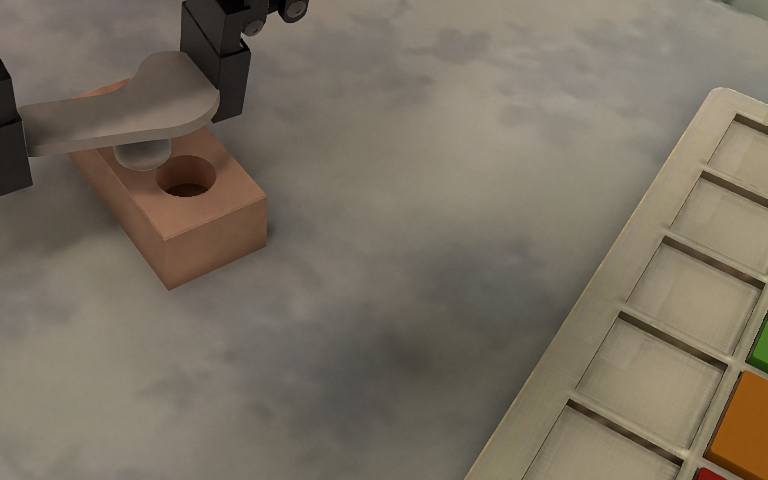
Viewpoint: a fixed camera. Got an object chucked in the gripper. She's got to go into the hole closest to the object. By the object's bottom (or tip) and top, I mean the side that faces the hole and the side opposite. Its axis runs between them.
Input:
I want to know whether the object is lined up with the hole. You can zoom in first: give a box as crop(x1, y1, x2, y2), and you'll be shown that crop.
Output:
crop(0, 50, 270, 320)
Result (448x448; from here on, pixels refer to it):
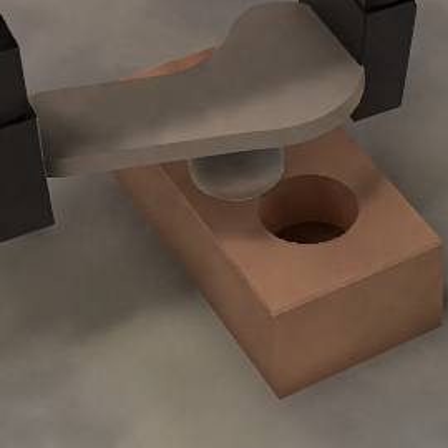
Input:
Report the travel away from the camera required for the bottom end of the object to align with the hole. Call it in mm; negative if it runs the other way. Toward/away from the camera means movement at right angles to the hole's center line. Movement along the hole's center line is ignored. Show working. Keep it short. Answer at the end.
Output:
Bottom at (239, 180), hole at (308, 208)
Gap along the axis ≈ 8.9 mm
Pushed straight in, it lands at (243, 227)
Its miss has a component of 15.1 px toward the camera
Scale that way ≈ 5.03 px/mm
Offset = 15.1 / 5.03 = 3.0 mm
Answer: +3.0
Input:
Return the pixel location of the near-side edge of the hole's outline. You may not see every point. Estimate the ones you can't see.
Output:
(312, 244)
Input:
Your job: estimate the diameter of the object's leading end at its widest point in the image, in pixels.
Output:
82 px
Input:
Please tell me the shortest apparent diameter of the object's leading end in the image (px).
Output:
54 px
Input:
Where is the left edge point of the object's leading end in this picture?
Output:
(198, 183)
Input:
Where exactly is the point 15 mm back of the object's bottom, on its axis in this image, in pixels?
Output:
(227, 94)
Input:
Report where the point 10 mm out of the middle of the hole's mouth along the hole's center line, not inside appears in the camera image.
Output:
(305, 155)
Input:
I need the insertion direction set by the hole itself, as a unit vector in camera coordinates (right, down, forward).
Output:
[-0.10, 0.67, 0.73]
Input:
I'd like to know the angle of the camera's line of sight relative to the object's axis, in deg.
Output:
47°
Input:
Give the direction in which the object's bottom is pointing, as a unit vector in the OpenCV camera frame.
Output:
[-0.08, 0.68, 0.73]
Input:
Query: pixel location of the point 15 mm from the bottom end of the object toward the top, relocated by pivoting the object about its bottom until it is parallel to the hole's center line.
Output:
(230, 94)
